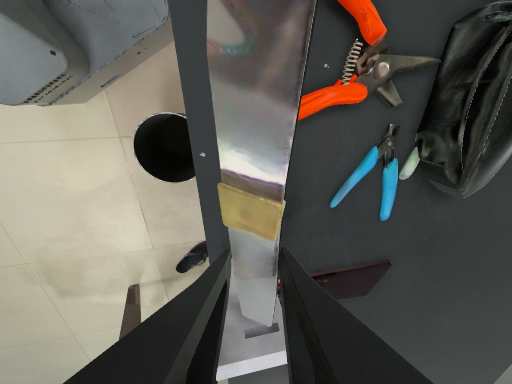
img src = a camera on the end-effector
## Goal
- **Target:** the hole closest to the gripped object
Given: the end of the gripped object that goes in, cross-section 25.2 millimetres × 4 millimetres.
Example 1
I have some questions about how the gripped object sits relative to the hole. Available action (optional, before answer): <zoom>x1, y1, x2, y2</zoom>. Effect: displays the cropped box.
<zoom>190, 200, 340, 350</zoom>
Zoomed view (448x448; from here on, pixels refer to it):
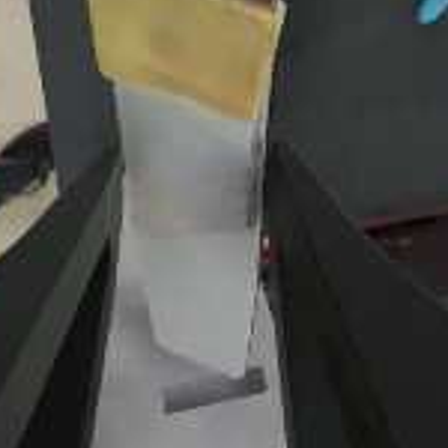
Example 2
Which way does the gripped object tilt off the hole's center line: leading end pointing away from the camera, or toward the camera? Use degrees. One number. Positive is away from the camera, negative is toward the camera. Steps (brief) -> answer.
If it were straight, the gripped object would be seen about 33° from end-on
It's seen about 19° from end-on
Its tail end leans 33 - 19 = 14° toward the camera, so its leading end points away from the camera
Final answer: 14
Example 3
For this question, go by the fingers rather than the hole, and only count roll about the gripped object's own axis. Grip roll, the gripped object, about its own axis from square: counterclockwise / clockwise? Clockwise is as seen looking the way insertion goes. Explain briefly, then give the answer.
Across its leading end, its midline runs from (160, 338) to (239, 373)
Square in the fingers, that would run from (156, 354) to (241, 356)
So it's rolled about 21° clockwise
Final answer: Clockwise
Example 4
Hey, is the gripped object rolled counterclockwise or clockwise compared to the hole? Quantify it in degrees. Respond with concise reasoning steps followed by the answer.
Across its leading end, its midline runs from (160, 338) to (239, 373)
Matched to the hole, that would run from (156, 364) to (240, 346)
So it's rolled about 33° clockwise
Final answer: 33 degrees clockwise
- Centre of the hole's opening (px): (214, 389)
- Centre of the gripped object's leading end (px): (198, 355)
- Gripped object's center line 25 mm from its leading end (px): (198, 314)
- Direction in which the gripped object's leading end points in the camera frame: [0.01, 0.77, 0.63]
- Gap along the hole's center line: 15.1 mm
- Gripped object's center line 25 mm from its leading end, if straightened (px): (193, 290)
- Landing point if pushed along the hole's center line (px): (201, 390)
